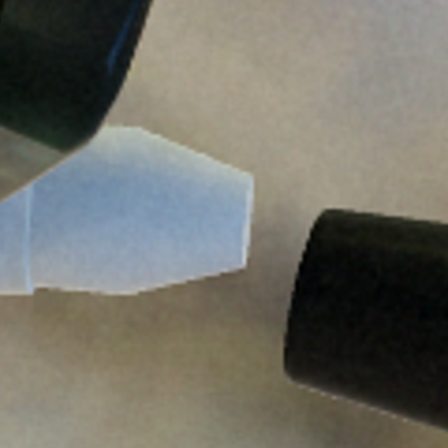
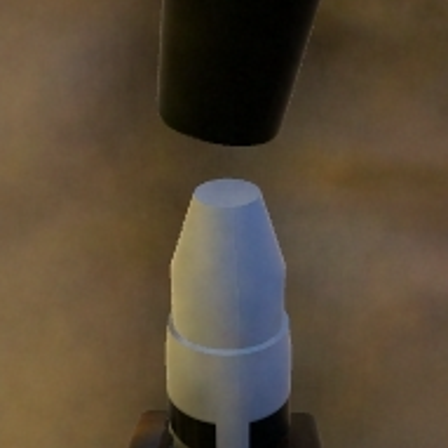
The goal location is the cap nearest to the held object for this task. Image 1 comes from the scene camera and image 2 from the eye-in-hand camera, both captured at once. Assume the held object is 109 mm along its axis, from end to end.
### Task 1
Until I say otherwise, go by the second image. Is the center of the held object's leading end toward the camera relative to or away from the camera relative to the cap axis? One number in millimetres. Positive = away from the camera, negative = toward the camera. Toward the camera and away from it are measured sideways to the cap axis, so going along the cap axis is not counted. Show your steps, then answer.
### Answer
The second image: leading end at (227, 192), cap at (218, 120)
The first image: leading end at (247, 221), cap at (308, 295)
Let g be the gap along the axis, d the offset away from the second image's camera, and s the offset to the right in the second image
s ≈ 2.7 mm
In the second image it looks 8.1 mm out along the axis: 0.93 g - 0.36 d = 8.1
In the first image it looks -5.0 mm across the axis (down is positive): 0.71 d + 0.71 s = -5.0
Solving: g = 4.9 mm, d = -9.7 mm
Answer: -9.7
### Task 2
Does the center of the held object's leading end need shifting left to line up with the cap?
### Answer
yes
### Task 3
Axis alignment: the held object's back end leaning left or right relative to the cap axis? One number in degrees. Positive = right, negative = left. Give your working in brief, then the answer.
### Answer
Leading end at (227, 192)
30 mm back along its center line: (228, 393)
If it were straight, that would be at (188, 388)
The difference has a component of 39.9 px right
At about 7.28 px/mm, that's 39.9 / 7.28 = 5.5 mm
Its back end leans asin(5.5 / 30) = 11° that way, so its leading end points left
Answer: +11
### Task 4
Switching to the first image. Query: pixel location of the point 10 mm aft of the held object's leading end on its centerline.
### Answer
(132, 211)
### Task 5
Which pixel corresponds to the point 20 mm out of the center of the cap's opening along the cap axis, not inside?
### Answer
(93, 247)
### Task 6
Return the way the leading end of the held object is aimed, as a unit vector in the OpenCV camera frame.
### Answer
[0.99, 0.08, -0.09]
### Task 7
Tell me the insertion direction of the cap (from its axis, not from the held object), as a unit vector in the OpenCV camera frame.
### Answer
[0.95, 0.20, -0.23]
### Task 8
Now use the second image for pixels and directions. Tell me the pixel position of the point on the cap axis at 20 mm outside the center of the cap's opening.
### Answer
(193, 257)
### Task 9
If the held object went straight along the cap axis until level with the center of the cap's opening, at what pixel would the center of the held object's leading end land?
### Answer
(234, 154)
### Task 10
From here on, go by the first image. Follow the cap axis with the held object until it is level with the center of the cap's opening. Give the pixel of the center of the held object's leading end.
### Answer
(303, 233)
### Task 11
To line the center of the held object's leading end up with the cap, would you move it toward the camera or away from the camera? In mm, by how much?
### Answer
8.7 mm away
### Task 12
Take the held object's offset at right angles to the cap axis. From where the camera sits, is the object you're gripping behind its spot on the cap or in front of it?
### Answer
In front
